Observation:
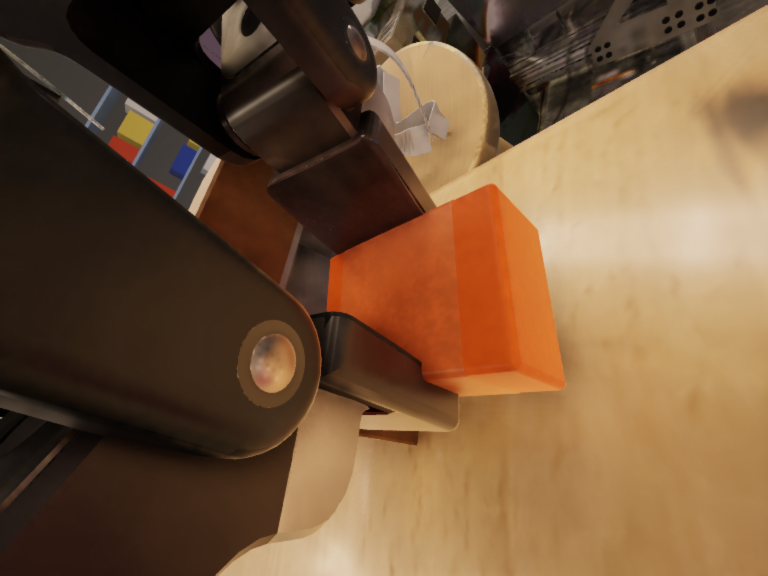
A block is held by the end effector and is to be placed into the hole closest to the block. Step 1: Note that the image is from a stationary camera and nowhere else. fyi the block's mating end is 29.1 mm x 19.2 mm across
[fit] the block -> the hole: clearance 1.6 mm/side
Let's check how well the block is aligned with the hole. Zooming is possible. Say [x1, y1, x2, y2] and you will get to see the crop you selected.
[180, 120, 620, 560]
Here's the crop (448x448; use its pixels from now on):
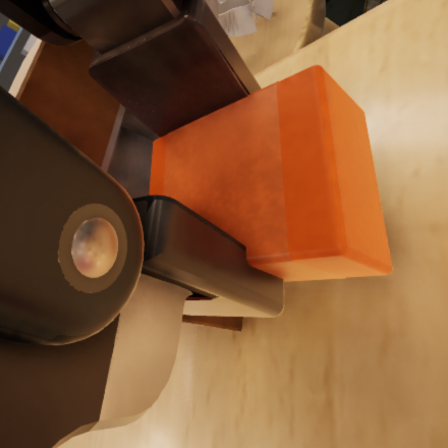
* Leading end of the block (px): (180, 212)
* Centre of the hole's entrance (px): (154, 174)
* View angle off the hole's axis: 36.6 degrees
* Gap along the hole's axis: 0.71 cm
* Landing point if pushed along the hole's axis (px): (161, 216)
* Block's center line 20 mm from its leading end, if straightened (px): (252, 195)
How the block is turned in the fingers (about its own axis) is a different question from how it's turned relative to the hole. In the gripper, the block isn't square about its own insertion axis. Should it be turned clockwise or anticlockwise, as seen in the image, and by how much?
clockwise, 8.0°
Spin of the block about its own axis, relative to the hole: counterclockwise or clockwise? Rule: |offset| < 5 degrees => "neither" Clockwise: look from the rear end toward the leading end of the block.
Counterclockwise
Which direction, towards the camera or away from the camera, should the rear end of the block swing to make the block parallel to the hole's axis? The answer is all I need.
Towards
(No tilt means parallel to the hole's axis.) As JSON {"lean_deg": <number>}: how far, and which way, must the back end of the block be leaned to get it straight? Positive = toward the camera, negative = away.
{"lean_deg": 5.9}
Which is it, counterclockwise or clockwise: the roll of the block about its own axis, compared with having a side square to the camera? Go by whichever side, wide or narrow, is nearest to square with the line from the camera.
Clockwise
